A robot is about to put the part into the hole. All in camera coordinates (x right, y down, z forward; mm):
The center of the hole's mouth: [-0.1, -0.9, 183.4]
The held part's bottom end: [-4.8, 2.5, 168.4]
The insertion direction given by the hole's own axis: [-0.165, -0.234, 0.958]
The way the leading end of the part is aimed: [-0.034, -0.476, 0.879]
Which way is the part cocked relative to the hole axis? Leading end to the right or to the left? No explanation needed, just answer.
Right
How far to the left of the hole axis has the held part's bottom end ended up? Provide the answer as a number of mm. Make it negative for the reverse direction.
7.2
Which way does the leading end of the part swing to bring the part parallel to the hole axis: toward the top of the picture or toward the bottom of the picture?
Down
